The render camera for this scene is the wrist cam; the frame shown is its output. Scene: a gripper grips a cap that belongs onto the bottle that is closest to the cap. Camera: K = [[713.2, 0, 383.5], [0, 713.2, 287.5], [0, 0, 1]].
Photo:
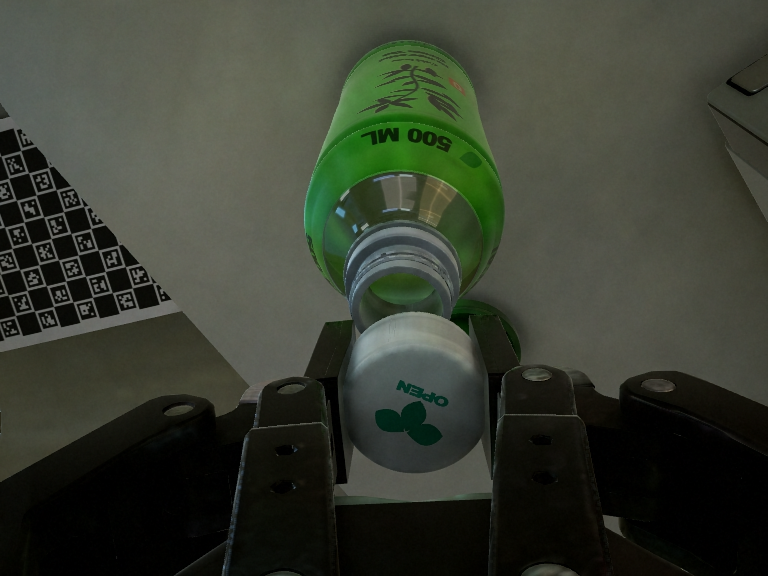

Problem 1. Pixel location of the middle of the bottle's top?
[401, 310]
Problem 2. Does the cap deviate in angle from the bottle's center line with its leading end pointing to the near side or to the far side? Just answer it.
Far side
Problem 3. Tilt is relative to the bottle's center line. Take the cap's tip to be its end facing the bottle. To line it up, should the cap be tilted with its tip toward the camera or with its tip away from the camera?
Tilt it 9.0° with its tip toward the camera.
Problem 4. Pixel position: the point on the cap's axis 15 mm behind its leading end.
[414, 406]
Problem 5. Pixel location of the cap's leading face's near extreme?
[415, 309]
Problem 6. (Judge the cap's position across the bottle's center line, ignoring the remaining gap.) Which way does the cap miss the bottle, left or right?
right
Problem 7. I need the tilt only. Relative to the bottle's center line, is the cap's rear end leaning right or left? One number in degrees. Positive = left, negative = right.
-0.1
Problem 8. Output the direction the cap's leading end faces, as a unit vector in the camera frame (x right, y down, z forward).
[0.04, -0.33, 0.94]
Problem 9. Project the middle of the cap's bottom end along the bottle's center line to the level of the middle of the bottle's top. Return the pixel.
[414, 311]
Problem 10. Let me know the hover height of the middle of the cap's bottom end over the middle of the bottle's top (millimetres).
26.7 mm
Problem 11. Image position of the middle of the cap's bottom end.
[414, 373]
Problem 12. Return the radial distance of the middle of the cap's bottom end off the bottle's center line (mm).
3.3 mm
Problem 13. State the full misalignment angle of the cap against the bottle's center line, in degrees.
9.0°
